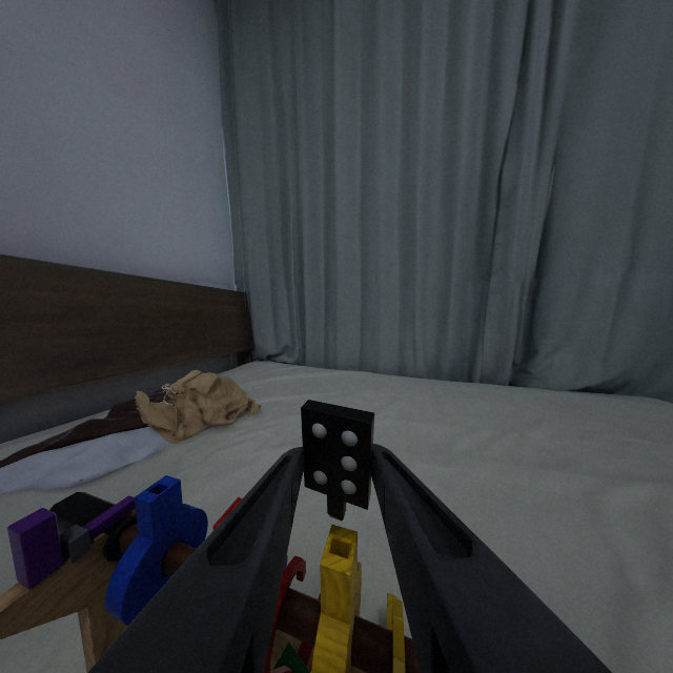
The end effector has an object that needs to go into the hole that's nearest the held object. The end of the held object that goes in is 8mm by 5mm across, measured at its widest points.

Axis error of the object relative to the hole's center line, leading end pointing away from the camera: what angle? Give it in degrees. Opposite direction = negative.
7.7

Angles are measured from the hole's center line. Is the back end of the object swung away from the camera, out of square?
No

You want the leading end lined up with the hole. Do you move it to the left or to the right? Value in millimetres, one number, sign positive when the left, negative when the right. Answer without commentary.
-1.5

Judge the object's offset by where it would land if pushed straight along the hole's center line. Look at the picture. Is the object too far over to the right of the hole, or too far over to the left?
left

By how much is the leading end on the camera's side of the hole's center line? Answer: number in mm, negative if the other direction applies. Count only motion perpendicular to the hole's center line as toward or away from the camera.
-0.4

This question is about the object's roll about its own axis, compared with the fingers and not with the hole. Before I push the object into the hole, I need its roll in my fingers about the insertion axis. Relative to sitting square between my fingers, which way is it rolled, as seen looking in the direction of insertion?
Clockwise

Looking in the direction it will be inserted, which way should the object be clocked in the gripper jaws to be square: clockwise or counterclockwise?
Counterclockwise
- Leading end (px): (336, 515)
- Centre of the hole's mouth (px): (340, 546)
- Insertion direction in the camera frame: [0.00, 1.00, 0.10]
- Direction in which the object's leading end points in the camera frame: [0.00, 0.97, 0.23]
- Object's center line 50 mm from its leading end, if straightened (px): (336, 415)
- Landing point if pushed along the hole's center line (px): (336, 545)
